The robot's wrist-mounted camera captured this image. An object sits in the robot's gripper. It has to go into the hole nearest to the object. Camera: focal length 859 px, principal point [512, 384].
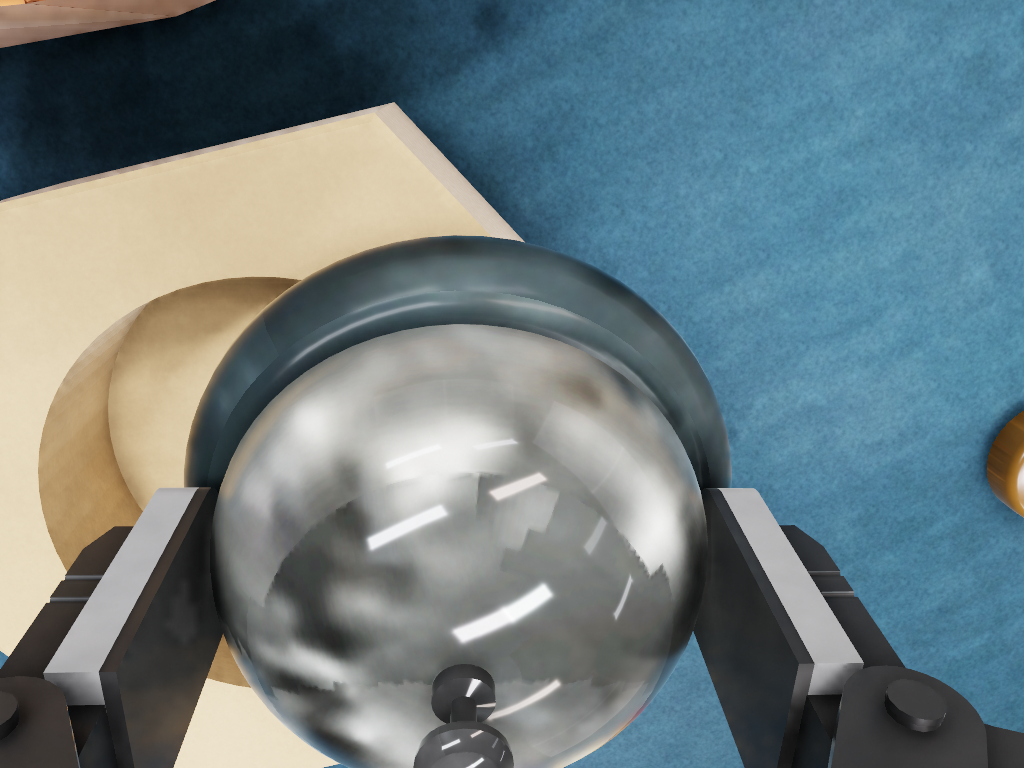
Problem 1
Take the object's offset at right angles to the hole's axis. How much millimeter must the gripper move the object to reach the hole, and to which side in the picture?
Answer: 29 mm to the left

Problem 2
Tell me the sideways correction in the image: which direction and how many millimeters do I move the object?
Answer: Left, 29 mm

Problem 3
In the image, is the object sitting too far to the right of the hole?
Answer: Yes

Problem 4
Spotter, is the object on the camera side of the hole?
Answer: Yes

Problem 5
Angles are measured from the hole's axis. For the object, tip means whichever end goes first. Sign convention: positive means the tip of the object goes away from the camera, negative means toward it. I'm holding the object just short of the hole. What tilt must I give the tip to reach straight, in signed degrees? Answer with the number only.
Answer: 4

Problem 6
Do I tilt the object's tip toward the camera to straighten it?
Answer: No.
